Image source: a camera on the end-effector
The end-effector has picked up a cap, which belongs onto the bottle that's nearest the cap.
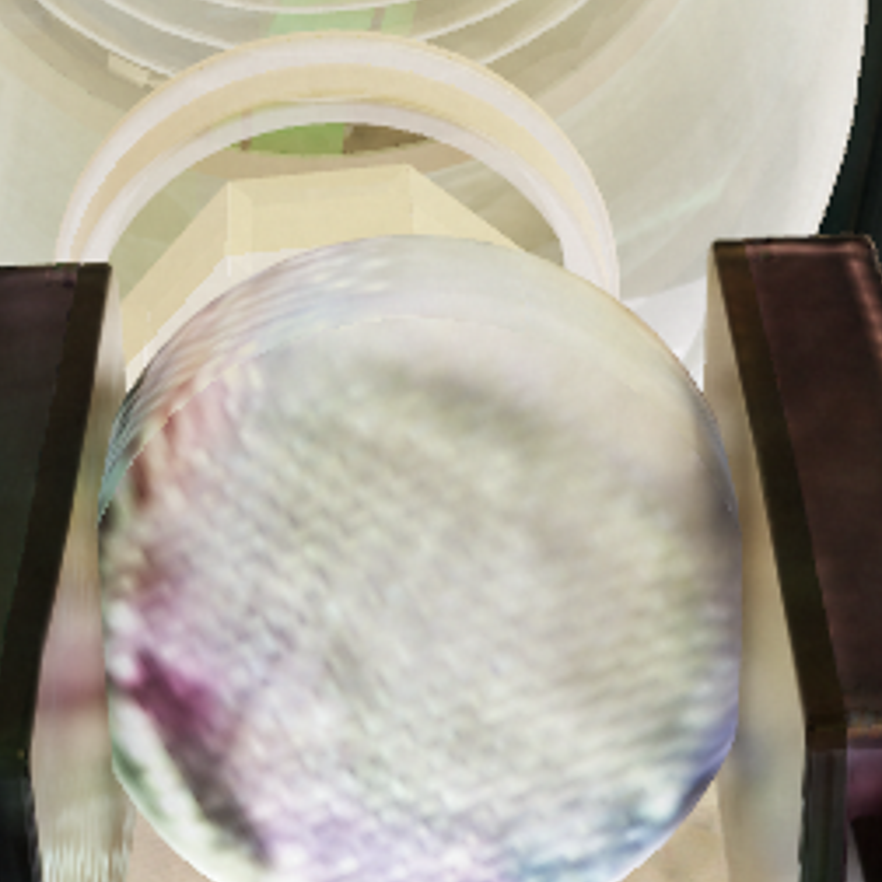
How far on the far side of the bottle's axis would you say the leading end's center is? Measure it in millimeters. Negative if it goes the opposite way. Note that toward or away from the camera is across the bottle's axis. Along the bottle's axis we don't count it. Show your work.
Leading end at [414, 546], bottle at [342, 443]
Gap along the axis ≈ 14.7 mm
Pushed straight on, it lands at [401, 375]
Its miss has a component of 64.5 px to the near side
Scale that way ≈ 19.21 px/mm
Offset = 64.5 / 19.21 = 3.4 mm
Final answer: -3.4
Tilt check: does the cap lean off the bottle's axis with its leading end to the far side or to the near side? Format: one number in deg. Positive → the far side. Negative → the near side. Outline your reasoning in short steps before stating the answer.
Leading end at [414, 546]
10 mm back along its center line: [417, 642]
If it were straight, that would be at [425, 685]
The difference has a component of 40.1 px to the near side
At about 21.8 px/mm, that's 40.1 / 21.8 = 1.8 mm
Its tail end leans asin(1.8 / 10) = 10° that way, so its leading end points to the far side
Final answer: 10
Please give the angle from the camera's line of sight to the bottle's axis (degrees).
30°
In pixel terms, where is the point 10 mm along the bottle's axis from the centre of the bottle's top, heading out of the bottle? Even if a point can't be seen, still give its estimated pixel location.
[346, 559]
